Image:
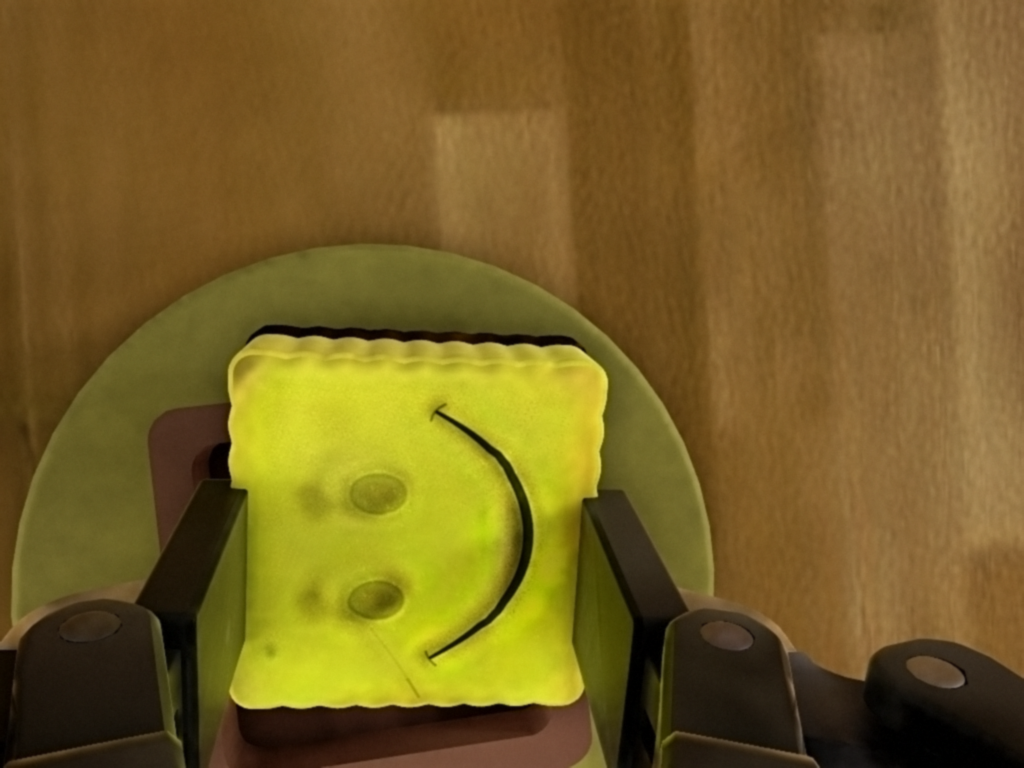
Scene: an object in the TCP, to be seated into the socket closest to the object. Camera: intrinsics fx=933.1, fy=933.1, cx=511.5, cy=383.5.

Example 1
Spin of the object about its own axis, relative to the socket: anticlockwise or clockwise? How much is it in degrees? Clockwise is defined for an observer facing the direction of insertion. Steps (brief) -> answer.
Across its leading end, its midline runs from x=248, y=489 to x=575, y=495
Matched to the socket, that would run from x=249, y=512 to x=575, y=473
So it's rolled about 8° clockwise
Answer: 8° clockwise
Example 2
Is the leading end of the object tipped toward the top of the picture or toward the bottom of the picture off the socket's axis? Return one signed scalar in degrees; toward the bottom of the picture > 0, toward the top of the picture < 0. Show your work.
Leading end at x=415, y=492
20 mm back along its center line: x=417, y=536
If it were straight, that would be at x=415, y=510
The difference has a component of 26.8 px toward the bottom of the picture
At about 7.29 px/mm, that's 26.8 / 7.29 = 3.7 mm
Its back end leans asin(3.7 / 20) = 11° that way, so its leading end points toward the top of the picture
Answer: -11
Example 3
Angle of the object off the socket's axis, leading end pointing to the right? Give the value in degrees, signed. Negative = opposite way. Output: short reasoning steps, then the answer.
Leading end at x=415, y=492
20 mm back along its center line: x=417, y=536
If it were straight, that would be at x=415, y=510
The difference has a component of 1.7 px to the right
At about 7.33 px/mm, that's 1.7 / 7.33 = 0.2 mm
Its back end leans asin(0.2 / 20) = 1° that way, so its leading end points to the left
Answer: -1
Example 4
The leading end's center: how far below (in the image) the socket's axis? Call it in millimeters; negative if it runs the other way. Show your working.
Leading end at x=415, y=492, socket at x=376, y=592
Gap along the axis ≈ 7.2 mm
Pushed straight in, it lands at x=415, y=487
Its miss has a component of 104.9 px toward the top of the picture
Scale that way ≈ 6.03 px/mm
Offset = 104.9 / 6.03 = 17.4 mm
Answer: -17.4
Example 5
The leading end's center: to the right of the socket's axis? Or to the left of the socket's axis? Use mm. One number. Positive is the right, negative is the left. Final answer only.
6.4
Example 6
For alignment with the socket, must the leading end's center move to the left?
Yes
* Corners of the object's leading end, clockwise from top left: x=248, y=322, x=586, y=335, x=565, y=644, x=247, y=645
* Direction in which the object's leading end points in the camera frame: [-0.11, -0.19, 0.97]
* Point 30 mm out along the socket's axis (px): x=367, y=644
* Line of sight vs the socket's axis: 13°
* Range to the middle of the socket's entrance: 16.0 cm
